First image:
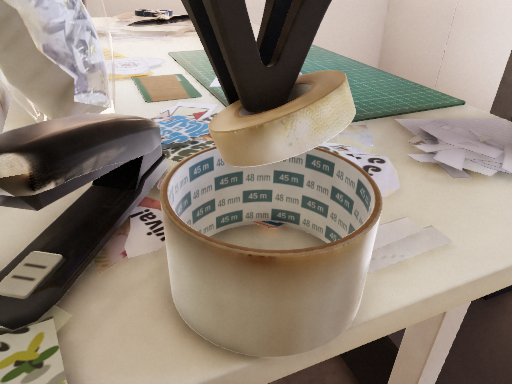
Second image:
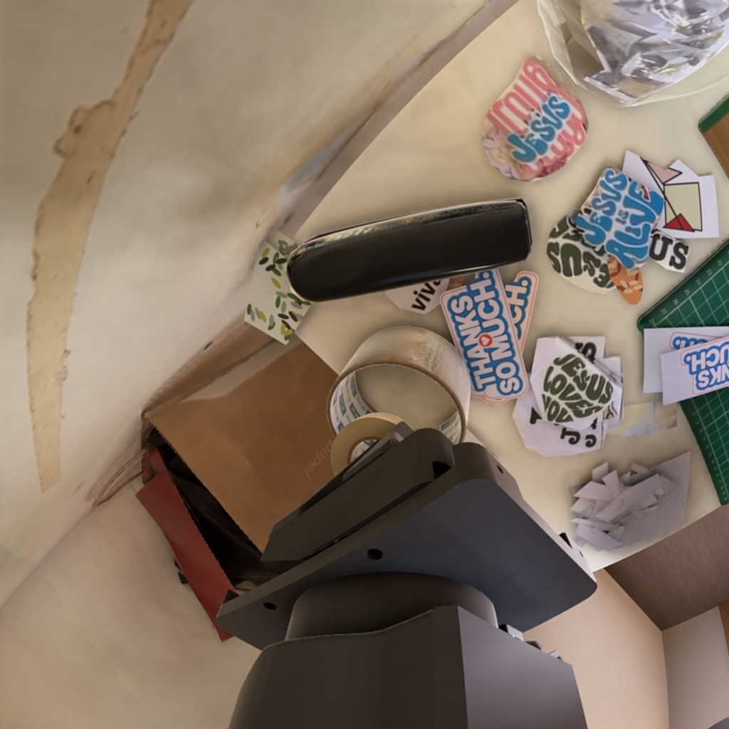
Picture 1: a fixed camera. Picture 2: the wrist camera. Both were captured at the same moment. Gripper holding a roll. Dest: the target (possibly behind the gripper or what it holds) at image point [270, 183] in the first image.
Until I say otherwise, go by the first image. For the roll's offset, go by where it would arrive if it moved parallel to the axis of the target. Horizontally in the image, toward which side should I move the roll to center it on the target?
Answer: The left.
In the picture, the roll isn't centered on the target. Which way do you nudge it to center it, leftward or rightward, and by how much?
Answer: Leftward, 4.4 mm
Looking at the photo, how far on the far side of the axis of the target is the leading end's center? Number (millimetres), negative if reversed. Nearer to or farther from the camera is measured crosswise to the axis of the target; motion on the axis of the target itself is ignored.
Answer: -2.8
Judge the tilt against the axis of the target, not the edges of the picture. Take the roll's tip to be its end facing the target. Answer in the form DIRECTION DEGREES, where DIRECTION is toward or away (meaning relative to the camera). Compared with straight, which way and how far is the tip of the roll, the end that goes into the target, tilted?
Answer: toward 4
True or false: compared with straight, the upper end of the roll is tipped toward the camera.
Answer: False
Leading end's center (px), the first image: [286, 132]
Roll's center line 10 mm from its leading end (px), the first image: [276, 105]
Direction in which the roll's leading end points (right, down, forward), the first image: [0.36, 0.84, 0.41]
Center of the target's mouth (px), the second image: [393, 424]
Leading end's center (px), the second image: [381, 456]
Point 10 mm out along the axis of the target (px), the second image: [389, 435]
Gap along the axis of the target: 21.9 mm
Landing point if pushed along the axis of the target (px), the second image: [391, 431]
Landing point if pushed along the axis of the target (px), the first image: [282, 188]
